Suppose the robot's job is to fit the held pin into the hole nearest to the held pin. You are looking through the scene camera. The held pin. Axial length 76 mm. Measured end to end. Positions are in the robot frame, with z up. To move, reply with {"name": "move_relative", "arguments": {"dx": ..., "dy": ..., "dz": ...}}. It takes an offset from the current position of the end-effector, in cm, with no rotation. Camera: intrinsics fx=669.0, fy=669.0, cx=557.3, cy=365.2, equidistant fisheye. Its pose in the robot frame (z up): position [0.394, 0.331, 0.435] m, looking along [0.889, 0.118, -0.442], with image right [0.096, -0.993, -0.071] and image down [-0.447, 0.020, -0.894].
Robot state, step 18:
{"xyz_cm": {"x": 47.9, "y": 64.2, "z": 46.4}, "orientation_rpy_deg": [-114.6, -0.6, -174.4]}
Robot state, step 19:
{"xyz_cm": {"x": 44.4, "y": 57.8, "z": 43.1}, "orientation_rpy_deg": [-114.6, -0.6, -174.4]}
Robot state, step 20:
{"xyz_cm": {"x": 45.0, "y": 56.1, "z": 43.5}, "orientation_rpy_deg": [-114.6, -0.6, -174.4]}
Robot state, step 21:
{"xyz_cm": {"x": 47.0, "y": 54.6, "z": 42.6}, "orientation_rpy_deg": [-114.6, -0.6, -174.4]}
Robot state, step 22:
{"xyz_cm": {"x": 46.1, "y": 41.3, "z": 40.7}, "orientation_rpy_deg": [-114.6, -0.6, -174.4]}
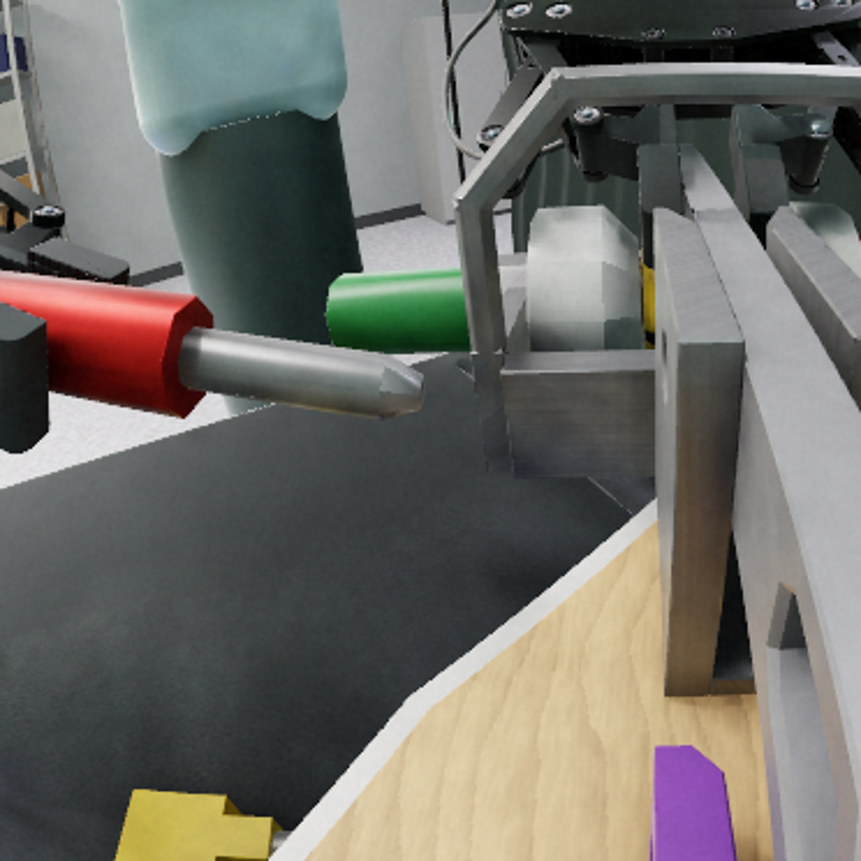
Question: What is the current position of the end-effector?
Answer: {"x": 46.1, "y": 41.3, "z": 40.7}

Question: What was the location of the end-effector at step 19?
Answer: {"x": 44.4, "y": 57.8, "z": 43.1}
